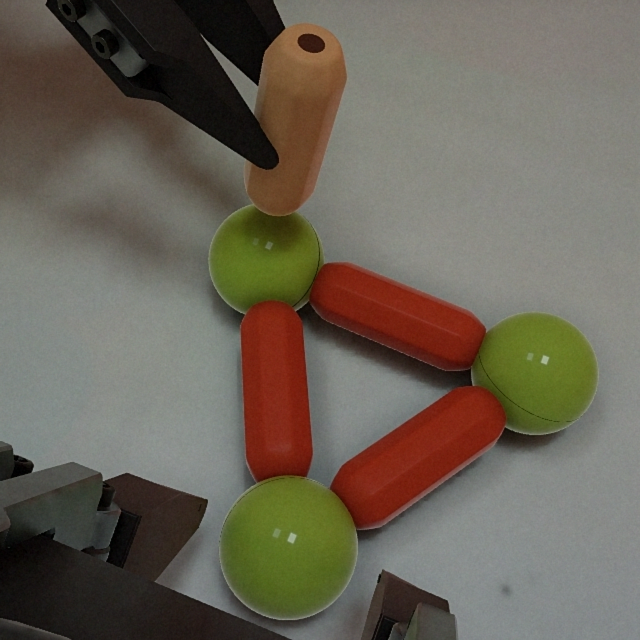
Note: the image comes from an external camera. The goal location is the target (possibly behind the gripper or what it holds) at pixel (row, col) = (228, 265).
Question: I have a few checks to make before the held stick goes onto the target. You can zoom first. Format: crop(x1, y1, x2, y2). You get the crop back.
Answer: crop(90, 0, 450, 360)
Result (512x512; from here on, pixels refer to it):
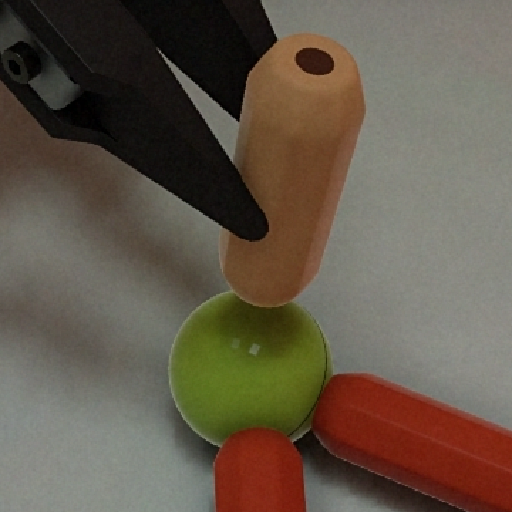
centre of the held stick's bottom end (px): (262, 282)
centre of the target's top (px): (250, 324)
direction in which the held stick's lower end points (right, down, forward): [-0.20, 0.52, 0.83]
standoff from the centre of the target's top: 14 mm
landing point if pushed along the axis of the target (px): (263, 324)
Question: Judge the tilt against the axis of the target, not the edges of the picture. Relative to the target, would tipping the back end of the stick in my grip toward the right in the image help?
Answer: No
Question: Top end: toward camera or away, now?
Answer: away
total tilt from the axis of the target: 10 deg
